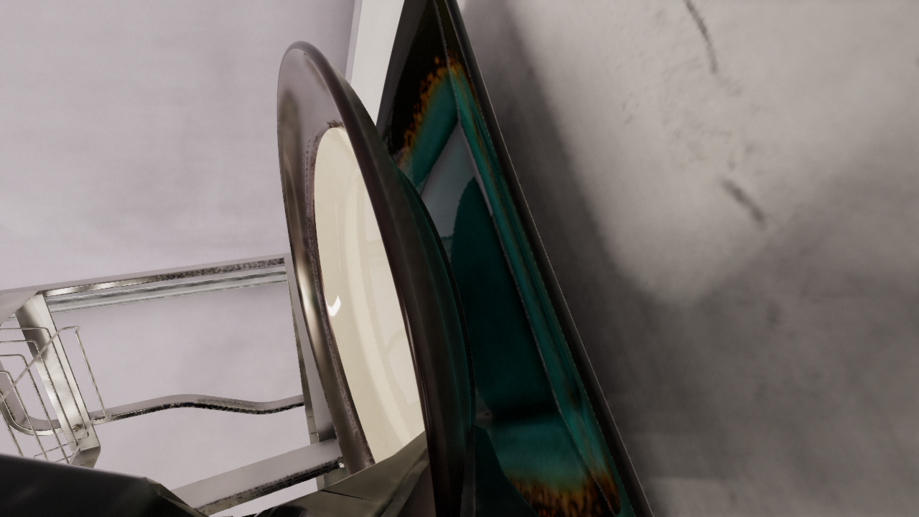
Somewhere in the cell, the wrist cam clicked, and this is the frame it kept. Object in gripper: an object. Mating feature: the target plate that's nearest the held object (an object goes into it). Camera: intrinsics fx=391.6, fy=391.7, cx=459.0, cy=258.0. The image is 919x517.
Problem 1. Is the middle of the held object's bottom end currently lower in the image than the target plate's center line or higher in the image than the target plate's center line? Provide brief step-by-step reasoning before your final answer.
Leading end at (396, 315), target plate at (427, 312)
Gap along the axis ≈ 14.5 mm
Pushed straight in, it lands at (425, 309)
Its miss has a component of 2.3 px up in the image
Scale that way ≈ 2.06 px/mm
Offset = 2.3 / 2.06 = 1.1 mm
=> Higher
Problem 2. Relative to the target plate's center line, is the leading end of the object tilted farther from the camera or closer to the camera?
Farther
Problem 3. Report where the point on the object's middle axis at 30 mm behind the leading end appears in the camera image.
(332, 332)
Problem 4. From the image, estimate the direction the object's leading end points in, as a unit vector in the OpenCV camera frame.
[0.87, -0.18, 0.45]
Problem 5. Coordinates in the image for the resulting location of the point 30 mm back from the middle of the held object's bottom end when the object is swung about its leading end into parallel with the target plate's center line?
(331, 328)
